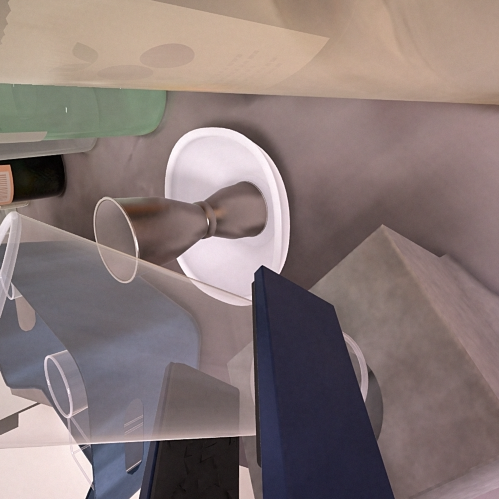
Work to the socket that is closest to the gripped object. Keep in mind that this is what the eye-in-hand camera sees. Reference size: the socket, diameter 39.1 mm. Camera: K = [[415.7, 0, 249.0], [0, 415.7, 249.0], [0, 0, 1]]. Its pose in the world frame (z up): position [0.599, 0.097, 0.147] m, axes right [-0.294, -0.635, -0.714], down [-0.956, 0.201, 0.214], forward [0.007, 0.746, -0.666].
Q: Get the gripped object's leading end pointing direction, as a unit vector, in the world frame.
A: [-0.50, -0.01, -0.87]
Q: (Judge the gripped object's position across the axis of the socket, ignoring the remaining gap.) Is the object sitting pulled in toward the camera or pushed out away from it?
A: Pulled in toward the camera, 2.4 mm.
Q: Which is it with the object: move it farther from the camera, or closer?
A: Move it farther from the camera, 2.4 mm.
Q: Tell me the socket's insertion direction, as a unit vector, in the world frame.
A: [-0.52, -0.01, -0.86]
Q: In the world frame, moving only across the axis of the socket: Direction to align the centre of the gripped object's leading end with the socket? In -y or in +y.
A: +y
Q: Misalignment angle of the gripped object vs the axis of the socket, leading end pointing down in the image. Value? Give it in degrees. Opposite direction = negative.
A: -1.2
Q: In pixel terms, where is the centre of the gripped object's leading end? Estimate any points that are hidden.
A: (327, 379)
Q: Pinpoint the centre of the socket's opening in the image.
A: (334, 406)
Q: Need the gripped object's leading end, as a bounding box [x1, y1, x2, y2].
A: [292, 329, 369, 434]
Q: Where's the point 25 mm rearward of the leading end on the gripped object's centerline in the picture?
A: (272, 370)
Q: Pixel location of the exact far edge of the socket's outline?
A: (294, 398)
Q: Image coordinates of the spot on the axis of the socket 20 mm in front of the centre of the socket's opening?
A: (293, 400)
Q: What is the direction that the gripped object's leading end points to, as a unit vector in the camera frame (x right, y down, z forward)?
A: [0.77, 0.29, 0.57]
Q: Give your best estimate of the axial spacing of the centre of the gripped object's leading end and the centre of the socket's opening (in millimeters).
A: 7.7
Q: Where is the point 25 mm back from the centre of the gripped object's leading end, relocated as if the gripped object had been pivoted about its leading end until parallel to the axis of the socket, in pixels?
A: (273, 368)
